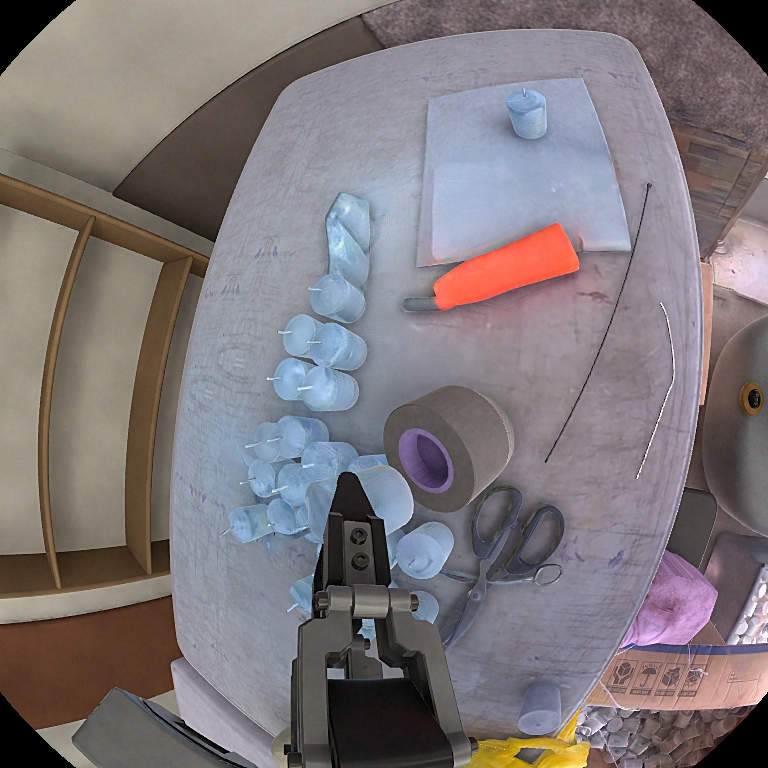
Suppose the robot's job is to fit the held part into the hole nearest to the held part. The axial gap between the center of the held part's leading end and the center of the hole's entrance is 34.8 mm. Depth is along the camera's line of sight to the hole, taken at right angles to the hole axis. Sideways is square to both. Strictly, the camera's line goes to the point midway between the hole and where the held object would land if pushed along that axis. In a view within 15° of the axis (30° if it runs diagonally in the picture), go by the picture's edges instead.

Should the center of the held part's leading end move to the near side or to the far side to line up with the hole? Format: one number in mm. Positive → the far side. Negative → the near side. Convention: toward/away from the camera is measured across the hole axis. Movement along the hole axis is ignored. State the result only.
6
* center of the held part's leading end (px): [392, 494]
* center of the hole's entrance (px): [424, 461]
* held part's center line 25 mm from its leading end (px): [352, 511]
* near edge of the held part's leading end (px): [410, 484]
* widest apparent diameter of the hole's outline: 60 px
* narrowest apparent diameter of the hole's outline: 38 px
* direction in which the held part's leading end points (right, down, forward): [0.76, -0.13, 0.64]
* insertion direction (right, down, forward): [0.72, -0.28, 0.63]
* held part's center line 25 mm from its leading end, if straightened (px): [354, 518]
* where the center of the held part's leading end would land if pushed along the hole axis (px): [435, 465]
